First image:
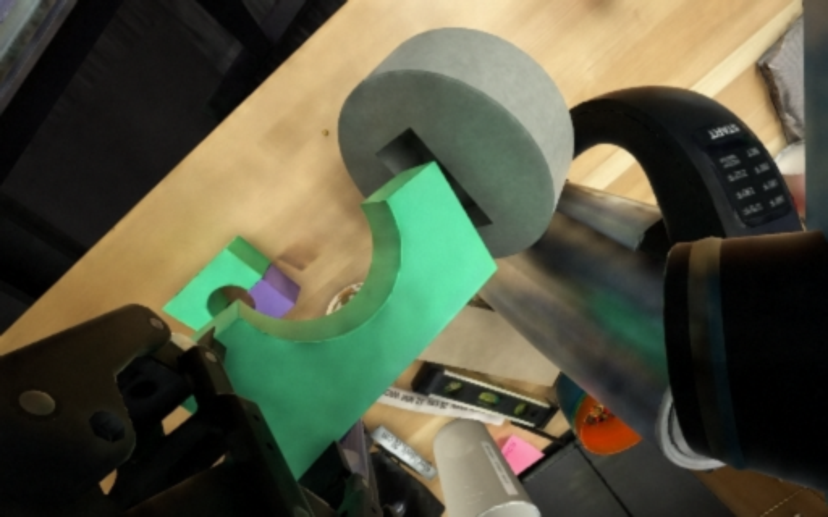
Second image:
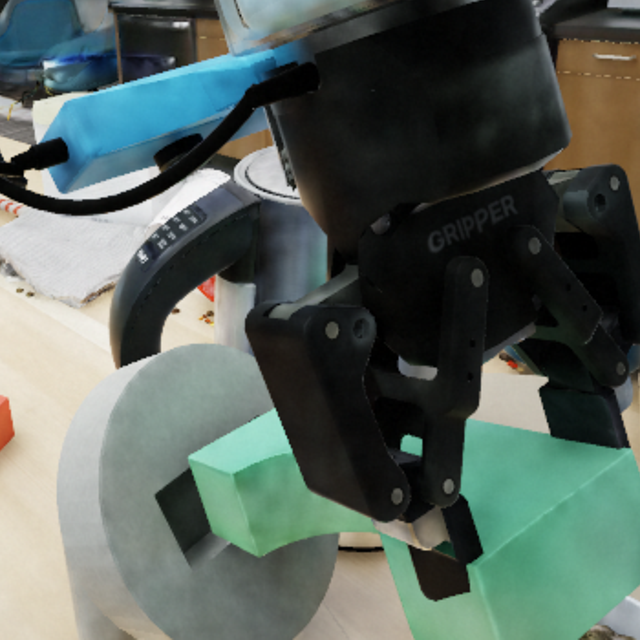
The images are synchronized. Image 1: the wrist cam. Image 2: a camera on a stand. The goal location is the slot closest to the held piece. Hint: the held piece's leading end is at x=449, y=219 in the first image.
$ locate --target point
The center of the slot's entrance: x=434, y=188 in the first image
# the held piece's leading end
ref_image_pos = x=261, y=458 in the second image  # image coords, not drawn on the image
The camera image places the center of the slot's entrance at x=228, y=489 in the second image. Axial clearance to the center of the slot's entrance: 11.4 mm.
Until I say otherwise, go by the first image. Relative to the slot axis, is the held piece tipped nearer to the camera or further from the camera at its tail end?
further
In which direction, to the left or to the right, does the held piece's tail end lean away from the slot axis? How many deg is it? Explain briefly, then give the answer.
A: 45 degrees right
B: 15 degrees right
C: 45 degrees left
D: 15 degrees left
Leading end at x=449, y=219
50 mm back along its center line: x=391, y=272
If it were straight, that would be at x=412, y=285
The difference has a component of 23.8 px to the left
At about 1.82 px/mm, that's 23.8 / 1.82 = 13.1 mm
Its tail end leans asin(13.1 / 50) = 15° that way, so its leading end points to the right
So: D
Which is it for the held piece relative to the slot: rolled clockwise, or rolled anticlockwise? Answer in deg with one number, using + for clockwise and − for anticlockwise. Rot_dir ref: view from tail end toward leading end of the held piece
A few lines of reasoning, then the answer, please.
Across its leading end, its midline runs from x=417, y=165 to x=478, y=265
Matched to the slot, that would run from x=415, y=166 to x=480, y=265
So it's rolled about 3° clockwise
So: 3
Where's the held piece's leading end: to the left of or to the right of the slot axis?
right
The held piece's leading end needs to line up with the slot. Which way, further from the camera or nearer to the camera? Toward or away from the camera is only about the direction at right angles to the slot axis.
nearer
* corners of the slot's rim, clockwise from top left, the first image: x=374, y=154, x=409, y=125, x=493, y=223, x=451, y=234
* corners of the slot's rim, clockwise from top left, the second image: x=152, y=494, x=258, y=414, x=296, y=484, x=193, y=575
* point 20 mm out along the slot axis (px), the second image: x=255, y=486
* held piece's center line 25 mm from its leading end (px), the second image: x=296, y=469
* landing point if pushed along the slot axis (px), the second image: x=246, y=460
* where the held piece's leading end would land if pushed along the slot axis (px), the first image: x=457, y=206
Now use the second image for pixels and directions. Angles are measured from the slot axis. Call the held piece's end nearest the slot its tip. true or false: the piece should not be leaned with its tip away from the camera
true
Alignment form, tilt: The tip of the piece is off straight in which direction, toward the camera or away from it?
The tip is off straight by 6° away from the camera.
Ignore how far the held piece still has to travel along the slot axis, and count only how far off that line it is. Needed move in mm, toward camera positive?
13.7 mm
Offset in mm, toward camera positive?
-13.7 mm
